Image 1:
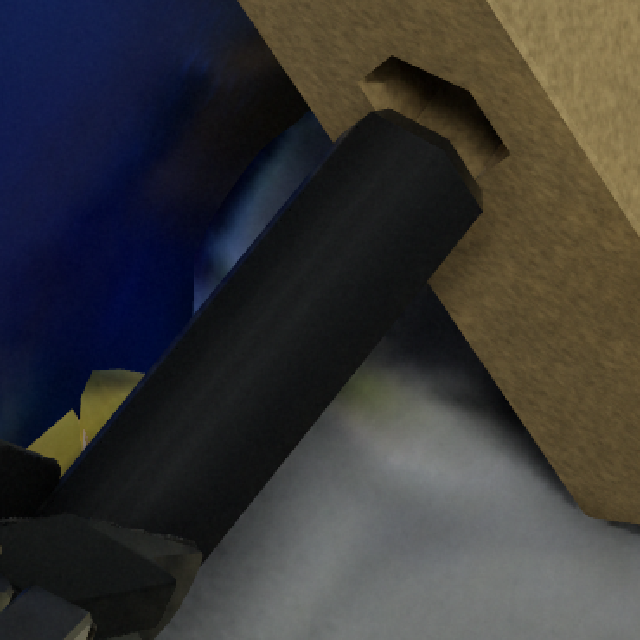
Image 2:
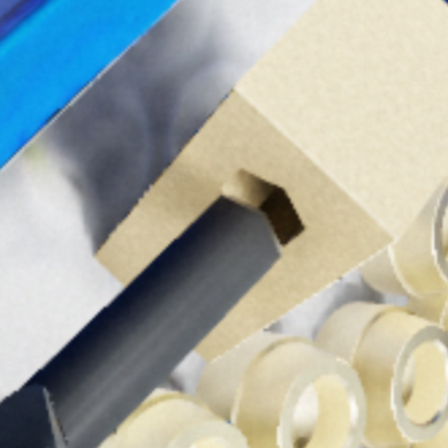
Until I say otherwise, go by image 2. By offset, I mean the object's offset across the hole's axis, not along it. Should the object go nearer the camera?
Yes
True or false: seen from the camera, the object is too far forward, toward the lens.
False
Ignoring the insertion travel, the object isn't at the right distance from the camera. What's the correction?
Bring it closer to the camera.
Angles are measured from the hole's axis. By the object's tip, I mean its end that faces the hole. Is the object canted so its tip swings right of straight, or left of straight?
Right
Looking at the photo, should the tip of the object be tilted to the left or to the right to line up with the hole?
To the left.
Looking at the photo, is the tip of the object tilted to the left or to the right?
To the right.
